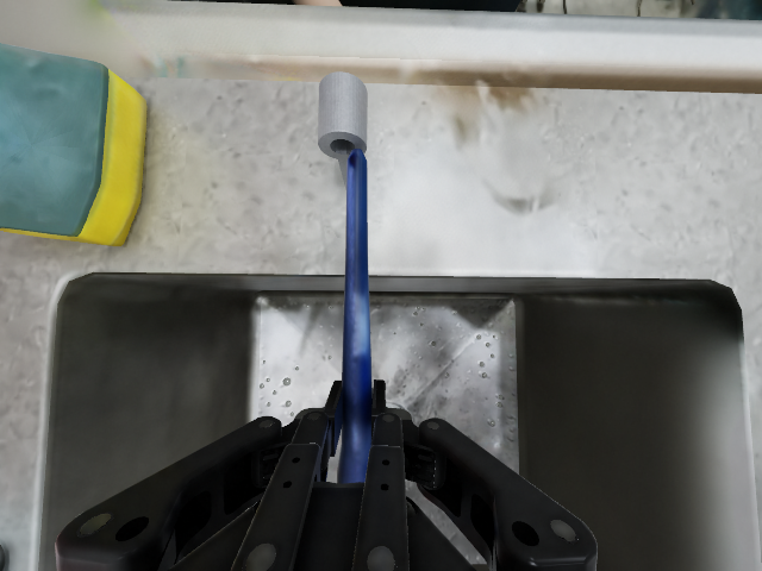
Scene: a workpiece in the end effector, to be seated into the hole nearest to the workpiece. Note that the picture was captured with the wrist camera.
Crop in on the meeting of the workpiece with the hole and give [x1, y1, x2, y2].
[300, 130, 420, 250]
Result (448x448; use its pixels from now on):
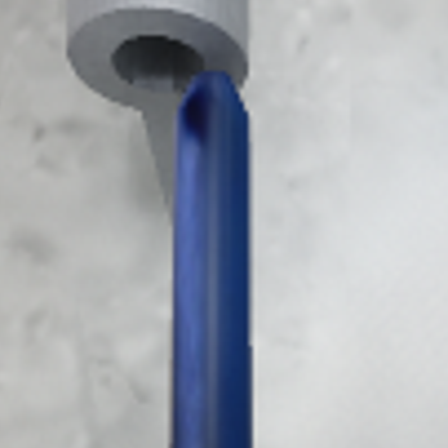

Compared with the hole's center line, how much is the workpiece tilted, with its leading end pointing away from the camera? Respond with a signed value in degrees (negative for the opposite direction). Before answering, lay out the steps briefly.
If it were straight, the workpiece would be seen about 59° from end-on
It's seen about 72° from end-on
Its rear end leans 72 - 59 = 13° away from the camera, so its leading end points toward the camera
Final answer: -13
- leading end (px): [212, 78]
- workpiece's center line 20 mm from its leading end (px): [212, 239]
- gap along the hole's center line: 1.7 mm
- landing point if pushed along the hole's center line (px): [212, 65]
